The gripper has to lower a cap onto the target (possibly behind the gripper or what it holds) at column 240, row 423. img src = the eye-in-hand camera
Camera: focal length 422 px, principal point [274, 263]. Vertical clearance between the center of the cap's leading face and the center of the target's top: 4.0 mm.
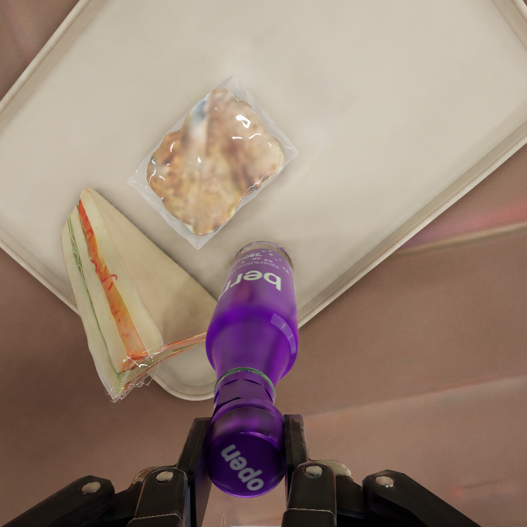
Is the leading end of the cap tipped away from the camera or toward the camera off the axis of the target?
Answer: Away
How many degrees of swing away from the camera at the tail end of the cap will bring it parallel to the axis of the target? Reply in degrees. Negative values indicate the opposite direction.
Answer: 3
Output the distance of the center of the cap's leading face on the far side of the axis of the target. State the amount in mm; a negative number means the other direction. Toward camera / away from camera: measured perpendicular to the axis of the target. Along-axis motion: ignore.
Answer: 0.0
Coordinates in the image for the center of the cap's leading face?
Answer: [248, 432]
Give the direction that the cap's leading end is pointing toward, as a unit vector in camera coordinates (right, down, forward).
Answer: [-0.01, -0.26, 0.96]
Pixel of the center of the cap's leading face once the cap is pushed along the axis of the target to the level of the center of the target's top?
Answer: [249, 425]
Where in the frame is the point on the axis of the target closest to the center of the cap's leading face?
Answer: [239, 431]
